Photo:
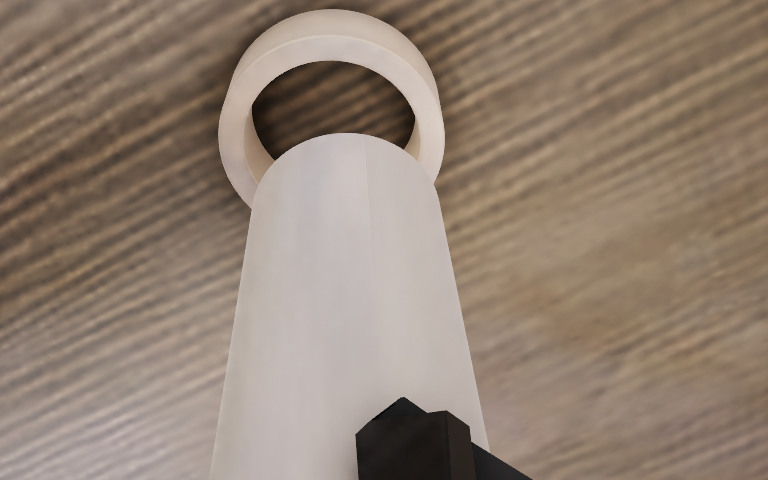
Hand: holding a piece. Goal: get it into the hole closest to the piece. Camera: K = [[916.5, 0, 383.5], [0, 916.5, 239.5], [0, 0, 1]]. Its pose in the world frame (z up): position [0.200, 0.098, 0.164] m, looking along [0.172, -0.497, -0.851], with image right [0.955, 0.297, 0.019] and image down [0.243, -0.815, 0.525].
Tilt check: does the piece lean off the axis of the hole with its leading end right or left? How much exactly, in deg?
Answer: Left, 1 degree

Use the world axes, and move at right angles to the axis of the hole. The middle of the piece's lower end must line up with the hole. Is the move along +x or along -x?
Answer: -x

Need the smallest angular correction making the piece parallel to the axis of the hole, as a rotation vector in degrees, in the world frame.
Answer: [1, -1, 0]

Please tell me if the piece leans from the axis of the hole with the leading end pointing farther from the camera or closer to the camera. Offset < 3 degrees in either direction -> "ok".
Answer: ok

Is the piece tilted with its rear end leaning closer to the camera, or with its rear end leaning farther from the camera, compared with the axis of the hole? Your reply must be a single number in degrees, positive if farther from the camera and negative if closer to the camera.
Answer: -1

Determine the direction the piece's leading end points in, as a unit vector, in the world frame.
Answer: [-0.02, -0.02, -1.00]

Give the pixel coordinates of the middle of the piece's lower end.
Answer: (346, 218)

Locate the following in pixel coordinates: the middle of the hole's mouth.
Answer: (331, 145)

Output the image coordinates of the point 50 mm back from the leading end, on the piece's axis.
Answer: (350, 445)

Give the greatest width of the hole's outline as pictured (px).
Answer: 177 px

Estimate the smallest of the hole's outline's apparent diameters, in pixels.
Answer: 158 px

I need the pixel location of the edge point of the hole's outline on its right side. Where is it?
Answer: (420, 150)

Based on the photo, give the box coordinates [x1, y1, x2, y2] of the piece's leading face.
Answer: [251, 131, 439, 295]

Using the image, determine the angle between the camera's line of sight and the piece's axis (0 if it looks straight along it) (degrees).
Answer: 30 degrees

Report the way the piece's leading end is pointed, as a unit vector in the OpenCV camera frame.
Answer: [-0.04, -0.52, 0.86]

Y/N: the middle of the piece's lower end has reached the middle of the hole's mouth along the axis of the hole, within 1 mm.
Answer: No

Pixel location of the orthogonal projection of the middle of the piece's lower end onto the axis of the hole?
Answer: (326, 219)

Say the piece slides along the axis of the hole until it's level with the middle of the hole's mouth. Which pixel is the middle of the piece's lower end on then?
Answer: (348, 144)
